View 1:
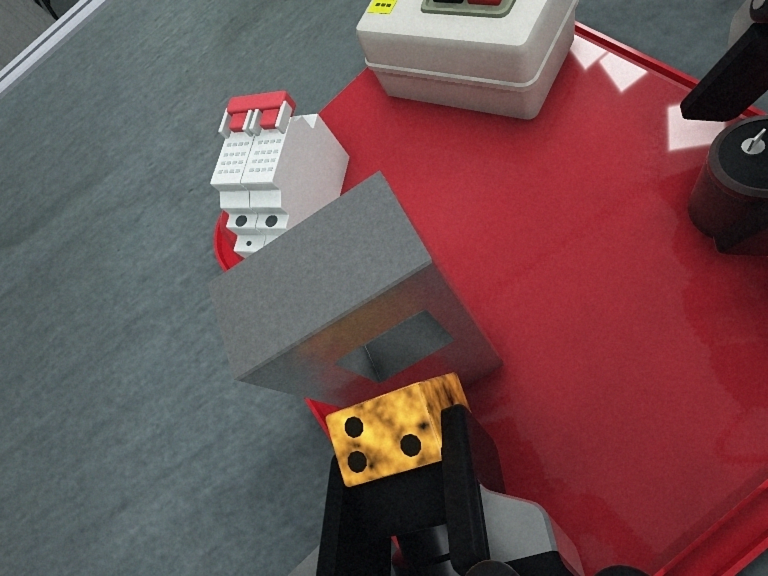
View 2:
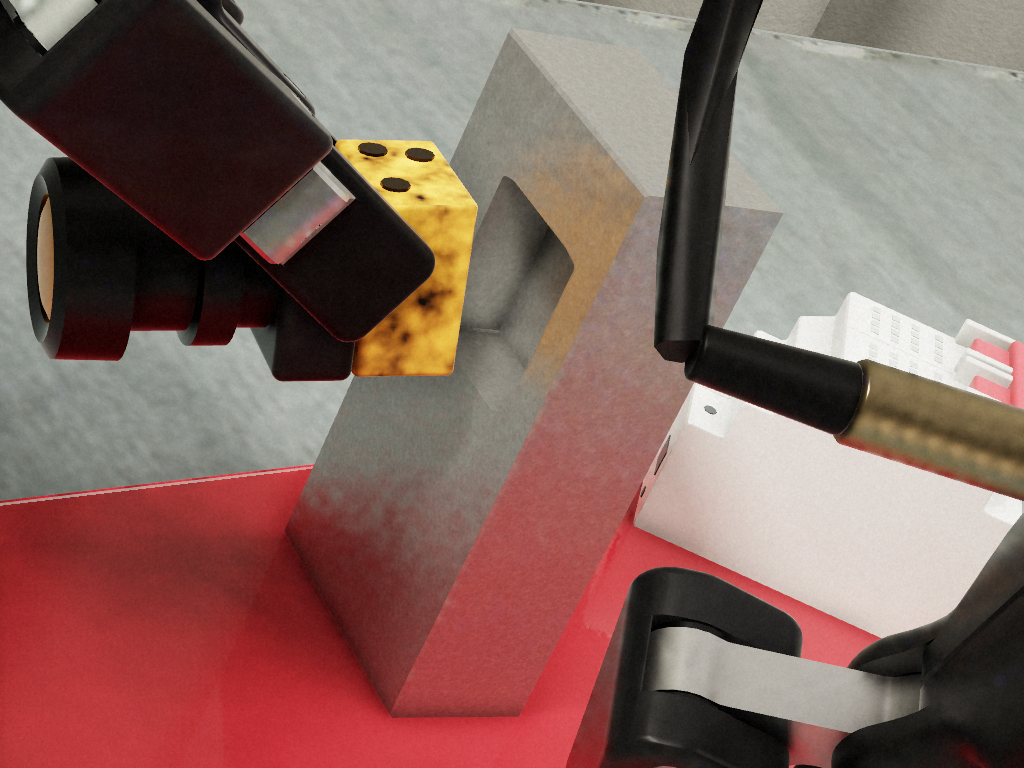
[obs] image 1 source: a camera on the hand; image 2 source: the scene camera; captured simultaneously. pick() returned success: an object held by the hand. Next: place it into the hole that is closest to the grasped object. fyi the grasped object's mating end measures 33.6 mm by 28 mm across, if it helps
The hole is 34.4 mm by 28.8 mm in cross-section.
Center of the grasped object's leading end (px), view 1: (394, 392)
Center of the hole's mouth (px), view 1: (399, 350)
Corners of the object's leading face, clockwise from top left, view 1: (322, 416), (418, 381), (456, 371), (377, 399)
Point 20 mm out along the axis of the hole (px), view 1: (429, 412)
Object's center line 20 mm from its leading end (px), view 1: (419, 464)
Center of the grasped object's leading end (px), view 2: (444, 257)
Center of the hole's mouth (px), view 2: (502, 295)
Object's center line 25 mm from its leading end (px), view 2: (305, 257)
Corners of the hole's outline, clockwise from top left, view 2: (505, 170), (577, 262), (499, 422), (433, 326)
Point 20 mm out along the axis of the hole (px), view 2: (407, 286)
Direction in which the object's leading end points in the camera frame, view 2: [0.94, -0.02, 0.33]
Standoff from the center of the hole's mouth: 0.0111 m
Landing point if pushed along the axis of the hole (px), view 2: (496, 262)
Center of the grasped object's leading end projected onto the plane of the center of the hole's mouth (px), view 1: (379, 357)

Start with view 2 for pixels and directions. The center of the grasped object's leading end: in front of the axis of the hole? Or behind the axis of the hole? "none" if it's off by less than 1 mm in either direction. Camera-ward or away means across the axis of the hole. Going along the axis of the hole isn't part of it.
Behind

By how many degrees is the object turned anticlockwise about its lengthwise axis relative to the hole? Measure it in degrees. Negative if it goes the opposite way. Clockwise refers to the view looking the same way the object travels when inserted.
9

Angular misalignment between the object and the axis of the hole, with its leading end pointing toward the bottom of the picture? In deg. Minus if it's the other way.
-6

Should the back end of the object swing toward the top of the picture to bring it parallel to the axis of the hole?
Yes

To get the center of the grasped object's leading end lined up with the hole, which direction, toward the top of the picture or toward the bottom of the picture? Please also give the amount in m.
0.0057 m down

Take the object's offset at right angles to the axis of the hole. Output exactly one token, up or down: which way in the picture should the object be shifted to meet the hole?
down

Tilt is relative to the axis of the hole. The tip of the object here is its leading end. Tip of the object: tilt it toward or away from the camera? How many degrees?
Away, 15°

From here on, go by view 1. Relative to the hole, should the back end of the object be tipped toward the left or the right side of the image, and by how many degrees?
Toward the right side, 6 degrees
